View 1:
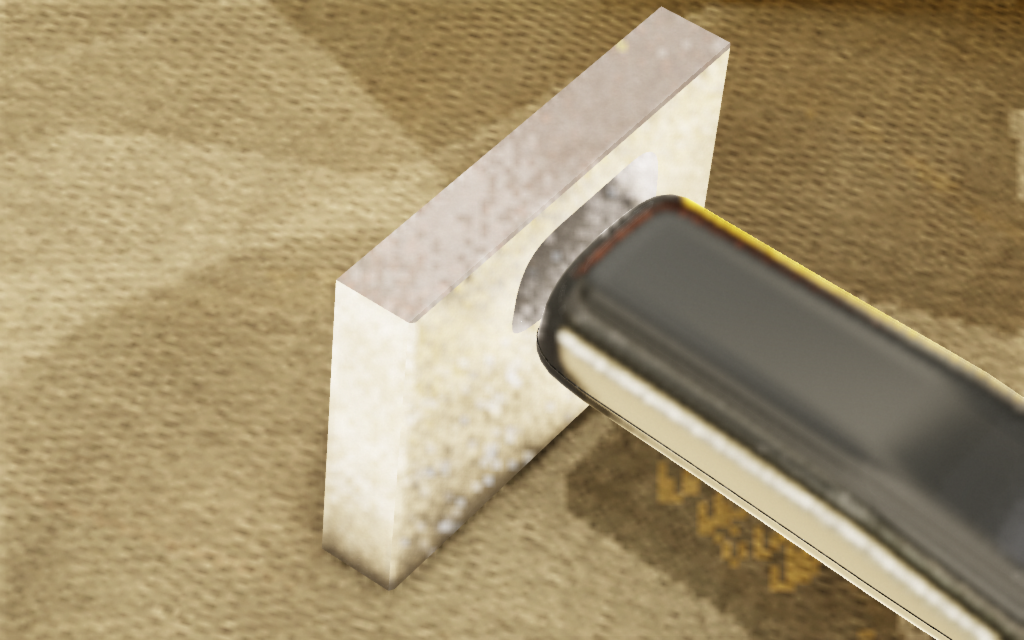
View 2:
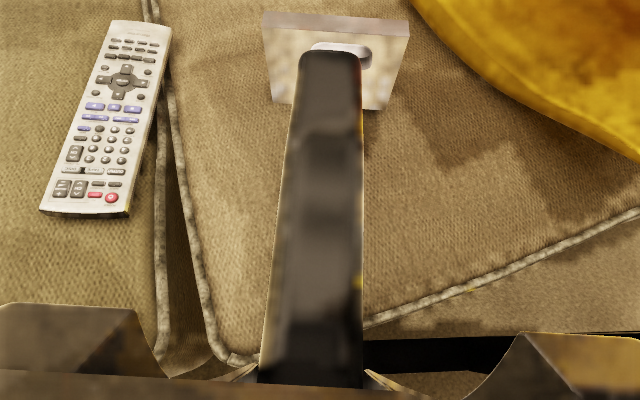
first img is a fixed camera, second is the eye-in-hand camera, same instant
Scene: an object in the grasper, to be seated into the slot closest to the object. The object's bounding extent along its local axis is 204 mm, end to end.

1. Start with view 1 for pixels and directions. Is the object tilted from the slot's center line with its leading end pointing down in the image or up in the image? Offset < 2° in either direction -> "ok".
up
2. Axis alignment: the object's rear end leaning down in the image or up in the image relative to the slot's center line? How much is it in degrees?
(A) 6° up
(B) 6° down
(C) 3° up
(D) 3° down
D
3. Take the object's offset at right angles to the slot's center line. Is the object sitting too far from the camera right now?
No
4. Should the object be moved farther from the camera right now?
Yes
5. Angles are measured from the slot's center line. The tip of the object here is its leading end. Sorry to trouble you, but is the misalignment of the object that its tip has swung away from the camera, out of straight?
No
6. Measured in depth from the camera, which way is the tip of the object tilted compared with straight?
Toward the camera
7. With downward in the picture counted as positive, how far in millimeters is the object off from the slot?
+3.3 mm
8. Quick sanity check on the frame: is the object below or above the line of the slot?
Below
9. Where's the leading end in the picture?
(590, 263)
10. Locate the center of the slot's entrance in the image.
(587, 240)
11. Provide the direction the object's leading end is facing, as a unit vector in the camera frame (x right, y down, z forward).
[-0.79, -0.52, 0.32]
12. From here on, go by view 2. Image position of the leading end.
(330, 58)
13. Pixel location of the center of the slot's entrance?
(340, 57)
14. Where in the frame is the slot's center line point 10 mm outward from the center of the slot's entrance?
(340, 67)
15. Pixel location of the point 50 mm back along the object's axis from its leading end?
(326, 120)
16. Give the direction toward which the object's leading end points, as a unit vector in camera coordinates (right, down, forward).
[0.06, -0.93, 0.35]
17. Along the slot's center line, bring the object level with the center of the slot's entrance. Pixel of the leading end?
(330, 53)
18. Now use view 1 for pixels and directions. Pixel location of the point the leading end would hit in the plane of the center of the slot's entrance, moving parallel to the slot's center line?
(566, 249)
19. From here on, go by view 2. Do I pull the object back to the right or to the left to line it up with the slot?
right
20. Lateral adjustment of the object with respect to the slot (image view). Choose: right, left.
Right
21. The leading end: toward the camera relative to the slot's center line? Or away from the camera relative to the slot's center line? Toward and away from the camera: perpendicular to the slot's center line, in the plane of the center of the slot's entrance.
toward
